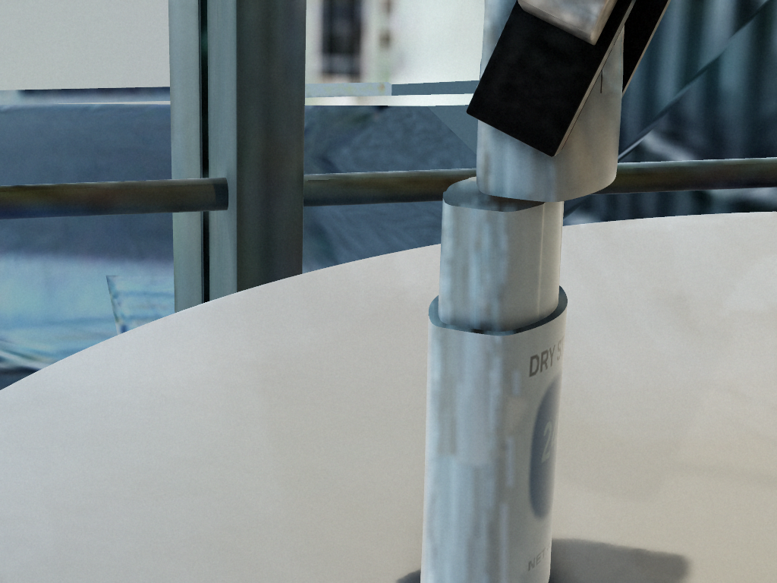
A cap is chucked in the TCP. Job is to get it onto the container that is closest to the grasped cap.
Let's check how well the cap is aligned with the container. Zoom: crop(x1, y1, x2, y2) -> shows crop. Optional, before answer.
crop(400, 30, 710, 340)
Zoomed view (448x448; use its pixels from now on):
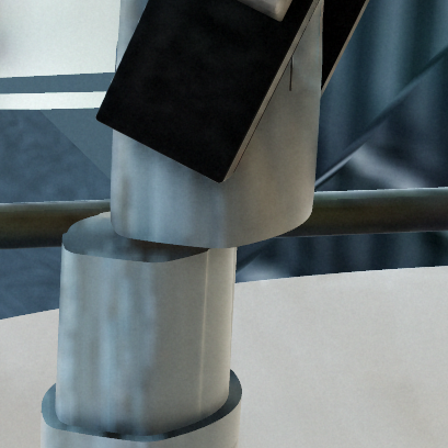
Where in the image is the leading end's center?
(212, 211)
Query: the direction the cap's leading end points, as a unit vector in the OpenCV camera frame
[-0.02, 0.95, 0.32]
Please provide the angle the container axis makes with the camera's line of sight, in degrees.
77 deg
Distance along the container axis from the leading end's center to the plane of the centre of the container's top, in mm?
2.3 mm
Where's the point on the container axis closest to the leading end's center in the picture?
(152, 216)
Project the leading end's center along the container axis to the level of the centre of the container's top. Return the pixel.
(211, 225)
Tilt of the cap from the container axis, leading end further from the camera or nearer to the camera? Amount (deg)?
Further, 1 deg
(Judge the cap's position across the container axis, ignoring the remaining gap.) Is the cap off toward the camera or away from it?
away
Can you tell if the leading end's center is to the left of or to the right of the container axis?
Right
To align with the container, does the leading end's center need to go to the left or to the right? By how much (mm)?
Left, 9.4 mm
